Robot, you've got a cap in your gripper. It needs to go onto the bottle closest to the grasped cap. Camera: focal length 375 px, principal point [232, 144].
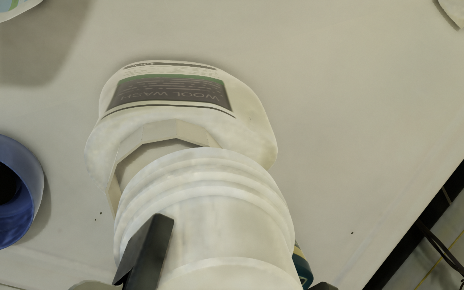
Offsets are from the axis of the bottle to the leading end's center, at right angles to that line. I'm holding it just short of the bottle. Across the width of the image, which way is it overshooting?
To the right.
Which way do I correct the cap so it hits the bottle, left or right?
left
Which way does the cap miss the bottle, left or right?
right
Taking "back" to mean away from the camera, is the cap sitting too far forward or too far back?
too far forward
